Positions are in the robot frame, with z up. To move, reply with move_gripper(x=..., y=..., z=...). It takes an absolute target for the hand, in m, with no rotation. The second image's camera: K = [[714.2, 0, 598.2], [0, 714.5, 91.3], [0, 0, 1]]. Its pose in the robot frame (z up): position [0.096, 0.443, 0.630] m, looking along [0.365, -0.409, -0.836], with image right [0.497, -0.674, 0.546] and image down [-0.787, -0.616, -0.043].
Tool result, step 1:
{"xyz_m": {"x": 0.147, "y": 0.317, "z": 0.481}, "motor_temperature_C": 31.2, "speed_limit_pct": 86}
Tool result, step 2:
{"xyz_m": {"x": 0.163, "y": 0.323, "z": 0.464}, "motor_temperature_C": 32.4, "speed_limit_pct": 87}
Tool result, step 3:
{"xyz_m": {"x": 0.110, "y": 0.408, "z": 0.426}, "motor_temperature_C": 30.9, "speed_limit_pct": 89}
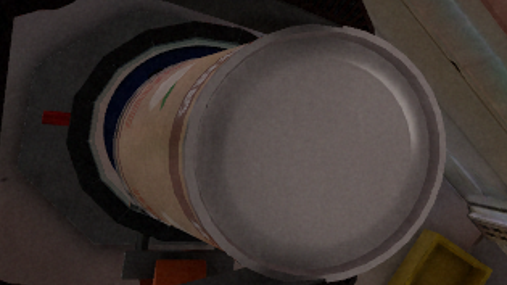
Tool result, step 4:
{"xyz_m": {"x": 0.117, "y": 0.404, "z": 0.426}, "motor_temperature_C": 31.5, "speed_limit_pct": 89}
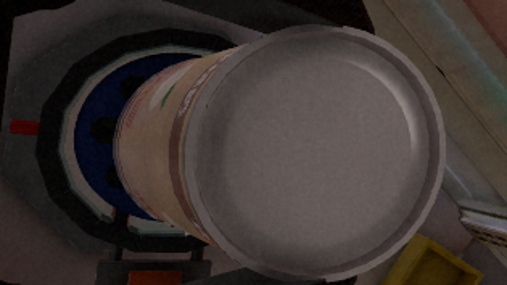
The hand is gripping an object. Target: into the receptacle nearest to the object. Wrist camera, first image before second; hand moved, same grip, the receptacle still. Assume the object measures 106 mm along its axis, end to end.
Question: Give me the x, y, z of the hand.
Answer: {"x": 0.117, "y": 0.404, "z": 0.426}
